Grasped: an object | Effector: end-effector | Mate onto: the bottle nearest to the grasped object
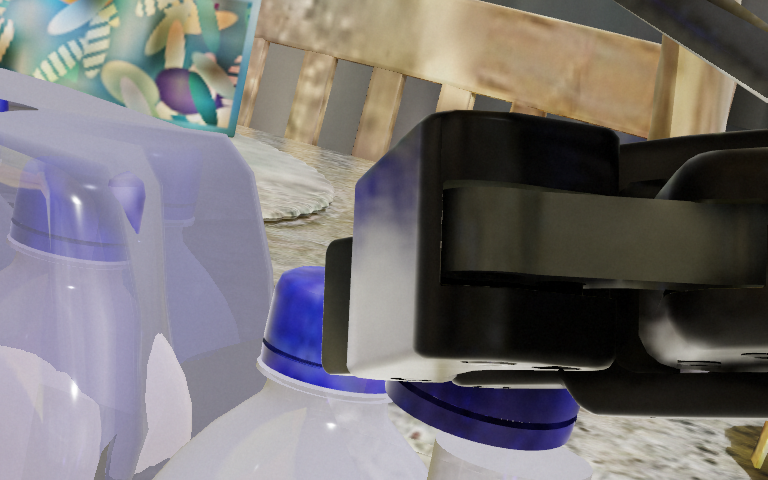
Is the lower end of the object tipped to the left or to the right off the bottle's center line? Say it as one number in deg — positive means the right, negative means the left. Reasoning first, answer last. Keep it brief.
Lower end at [477, 409]
10 mm back along its center line: [494, 352]
If it were straight, that would be at [491, 349]
The difference has a component of 3.8 px to the right
At about 6.33 px/mm, that's 3.8 / 6.33 = 0.6 mm
Its top leans asin(0.6 / 10) = 3° that way, so its lower end points to the left
Answer: -3
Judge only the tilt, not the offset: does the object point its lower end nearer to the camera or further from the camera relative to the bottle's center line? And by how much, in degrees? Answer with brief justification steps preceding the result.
If it were straight, the object would be seen about 76° from end-on
It's seen about 71° from end-on
Its top leans 76 - 71 = 5° nearer to the camera, so its lower end points further from the camera
Answer: 5° further
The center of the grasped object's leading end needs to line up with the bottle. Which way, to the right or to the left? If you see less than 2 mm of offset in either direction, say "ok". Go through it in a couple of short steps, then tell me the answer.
Lower end at [477, 409], bottle at [514, 452]
Gap along the axis ≈ 6.8 mm
Pushed straight on, it lands at [468, 450]
Its miss has a component of 45.6 px to the left
Scale that way ≈ 6.23 px/mm
Offset = 45.6 / 6.23 = 7.3 mm
Answer: Right
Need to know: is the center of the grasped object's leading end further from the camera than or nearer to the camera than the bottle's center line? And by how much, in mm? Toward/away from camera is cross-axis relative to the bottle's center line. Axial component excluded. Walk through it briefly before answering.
Lower end at [477, 409], bottle at [514, 452]
Gap along the axis ≈ 6.8 mm
Pushed straight on, it lands at [468, 450]
Its miss has a component of 8.4 px nearer to the camera
Scale that way ≈ 1.63 px/mm
Offset = 8.4 / 1.63 = 5.2 mm
Answer: 5.2 mm nearer
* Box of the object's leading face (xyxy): [384, 370, 570, 452]
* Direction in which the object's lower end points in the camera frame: [-0.26, 0.93, 0.25]
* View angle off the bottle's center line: 75°
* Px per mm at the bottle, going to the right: 6.2
